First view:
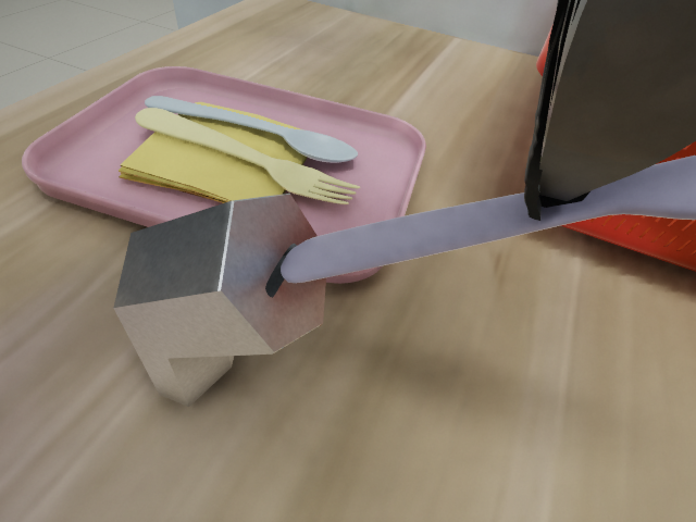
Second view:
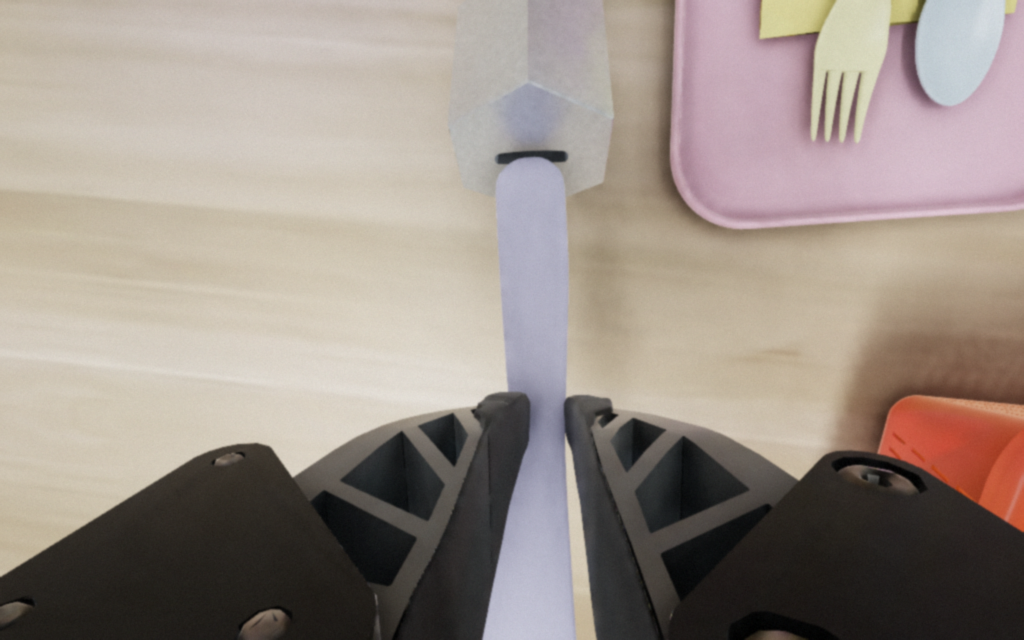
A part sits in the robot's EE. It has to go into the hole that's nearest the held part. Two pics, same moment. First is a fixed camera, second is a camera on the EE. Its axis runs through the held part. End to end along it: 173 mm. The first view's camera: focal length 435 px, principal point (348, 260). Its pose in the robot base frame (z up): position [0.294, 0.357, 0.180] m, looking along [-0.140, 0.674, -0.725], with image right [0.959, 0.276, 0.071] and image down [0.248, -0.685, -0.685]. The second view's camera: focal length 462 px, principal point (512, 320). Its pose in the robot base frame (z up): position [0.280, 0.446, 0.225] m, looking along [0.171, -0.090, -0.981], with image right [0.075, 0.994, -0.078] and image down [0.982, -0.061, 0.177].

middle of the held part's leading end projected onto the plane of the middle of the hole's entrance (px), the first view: (278, 262)
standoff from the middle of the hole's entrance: 2.9 mm
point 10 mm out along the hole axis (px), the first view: (307, 263)
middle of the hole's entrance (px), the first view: (282, 268)
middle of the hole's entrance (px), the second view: (531, 157)
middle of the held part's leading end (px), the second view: (530, 158)
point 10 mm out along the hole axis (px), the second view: (531, 183)
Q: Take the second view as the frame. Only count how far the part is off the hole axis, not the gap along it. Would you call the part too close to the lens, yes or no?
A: Yes
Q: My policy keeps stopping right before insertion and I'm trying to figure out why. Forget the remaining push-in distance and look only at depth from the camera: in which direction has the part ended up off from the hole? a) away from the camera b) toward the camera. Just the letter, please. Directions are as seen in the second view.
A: b
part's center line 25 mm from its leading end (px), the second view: (530, 230)
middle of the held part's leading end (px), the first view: (285, 261)
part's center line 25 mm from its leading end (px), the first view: (353, 248)
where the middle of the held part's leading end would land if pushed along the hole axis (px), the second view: (530, 151)
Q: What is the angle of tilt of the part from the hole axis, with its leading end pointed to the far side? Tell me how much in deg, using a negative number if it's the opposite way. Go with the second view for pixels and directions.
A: 0
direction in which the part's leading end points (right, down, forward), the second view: [0.01, -0.92, 0.39]
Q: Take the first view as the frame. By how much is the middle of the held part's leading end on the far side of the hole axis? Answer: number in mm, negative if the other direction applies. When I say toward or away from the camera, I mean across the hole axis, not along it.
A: -1.6
